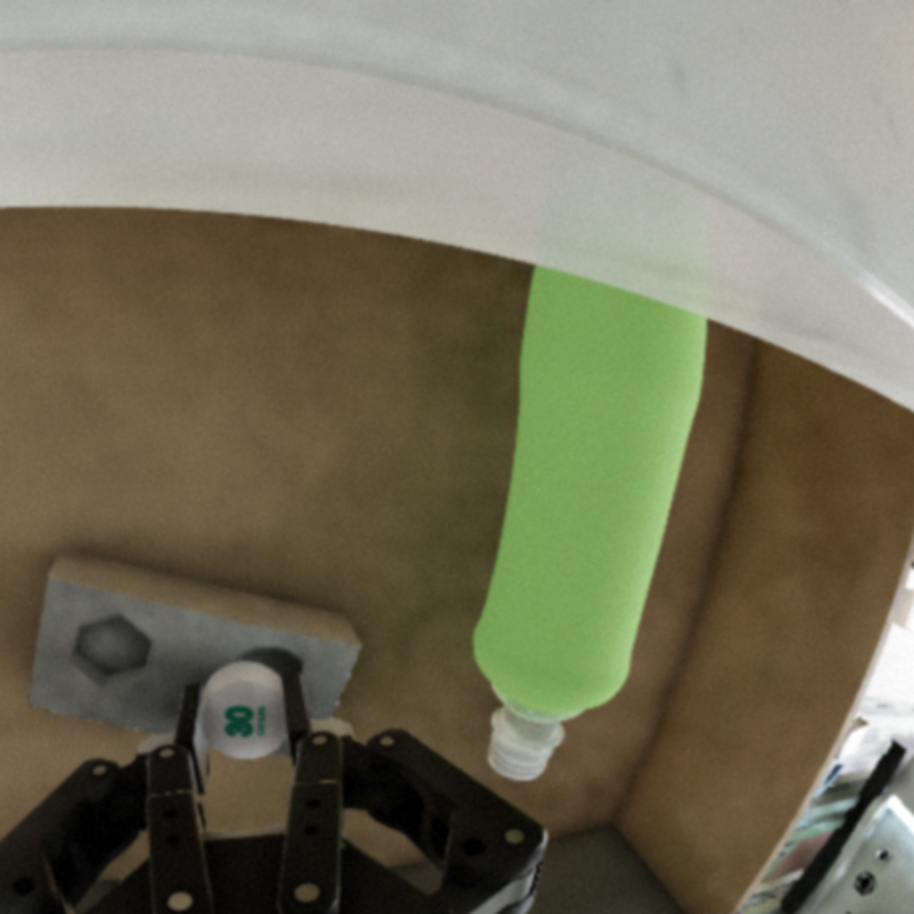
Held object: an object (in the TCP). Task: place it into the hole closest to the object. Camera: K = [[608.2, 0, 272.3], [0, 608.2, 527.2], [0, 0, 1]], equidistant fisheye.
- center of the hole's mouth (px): x=264, y=684
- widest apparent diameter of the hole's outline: 88 px
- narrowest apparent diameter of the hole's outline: 72 px
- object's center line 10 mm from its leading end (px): x=245, y=713
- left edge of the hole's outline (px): x=221, y=693
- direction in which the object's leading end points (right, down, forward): [-0.06, -0.18, 0.98]
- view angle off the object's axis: 27°
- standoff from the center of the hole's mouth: 5.0 mm
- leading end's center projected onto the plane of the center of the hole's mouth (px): x=243, y=692
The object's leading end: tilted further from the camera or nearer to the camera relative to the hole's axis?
further
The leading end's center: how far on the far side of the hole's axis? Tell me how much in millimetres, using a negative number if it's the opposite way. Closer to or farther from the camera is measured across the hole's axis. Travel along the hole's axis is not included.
1.6
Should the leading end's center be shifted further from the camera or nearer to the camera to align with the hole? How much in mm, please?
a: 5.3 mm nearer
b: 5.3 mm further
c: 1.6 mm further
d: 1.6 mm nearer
d
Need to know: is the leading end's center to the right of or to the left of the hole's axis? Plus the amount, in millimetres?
7.8 mm left
